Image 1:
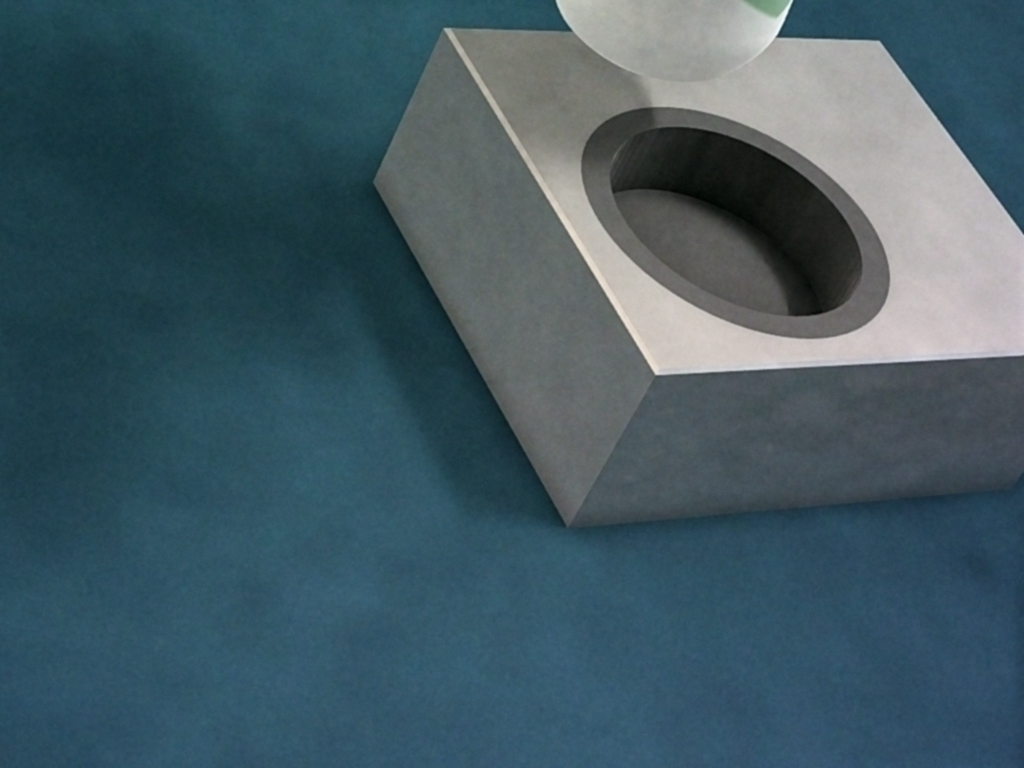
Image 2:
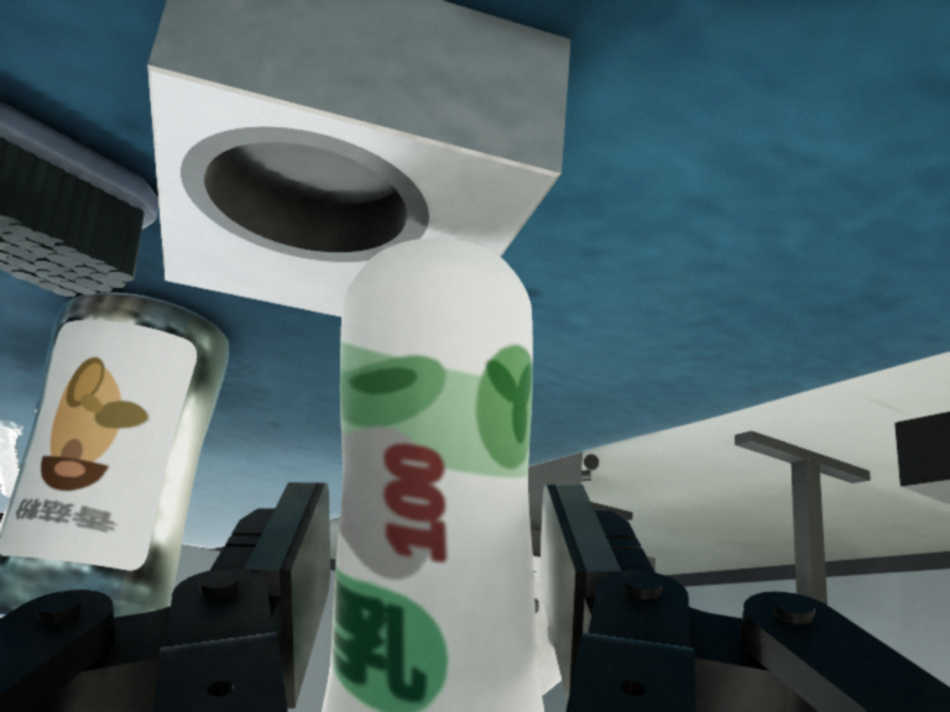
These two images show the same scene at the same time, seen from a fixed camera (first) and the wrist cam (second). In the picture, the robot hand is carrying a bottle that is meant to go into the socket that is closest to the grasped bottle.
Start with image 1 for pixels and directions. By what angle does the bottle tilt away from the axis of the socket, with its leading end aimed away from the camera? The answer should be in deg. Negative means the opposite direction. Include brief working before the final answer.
If it were straight, the bottle would be seen about 59° from end-on
It's seen about 63° from end-on
Its tail end leans 63 - 59 = 4° farther from the camera, so its leading end points closer to the camera
=> -4

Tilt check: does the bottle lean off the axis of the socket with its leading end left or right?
right

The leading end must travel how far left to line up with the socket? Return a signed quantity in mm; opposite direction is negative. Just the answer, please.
-24.8

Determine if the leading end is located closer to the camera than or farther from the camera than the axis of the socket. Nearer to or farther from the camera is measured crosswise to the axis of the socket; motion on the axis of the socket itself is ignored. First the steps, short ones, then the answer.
Image 1: leading end at [640, 45], socket at [737, 218]
Image 2: leading end at [437, 259], socket at [307, 203]
Let g be the gap along the axis, d the offset away from image 1's camera, and s the offset to the right in image 1
s ≈ -24.8 mm
In image 1 it looks 15.2 mm out along the axis: 0.84 g + 0.54 d + 0.02 s = 15.2
In image 2 it looks 26.6 mm across the axis (right is positive): 0.69 d - 0.72 s = 26.6
Solving: g = 10.5 mm, d = 12.7 mm
=> farther
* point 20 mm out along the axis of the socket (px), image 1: [796, 116]
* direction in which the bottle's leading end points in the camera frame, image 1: [-0.31, 0.76, 0.57]
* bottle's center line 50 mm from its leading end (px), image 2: [435, 513]
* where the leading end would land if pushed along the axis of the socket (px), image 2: [443, 213]
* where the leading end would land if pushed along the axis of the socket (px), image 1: [612, 99]
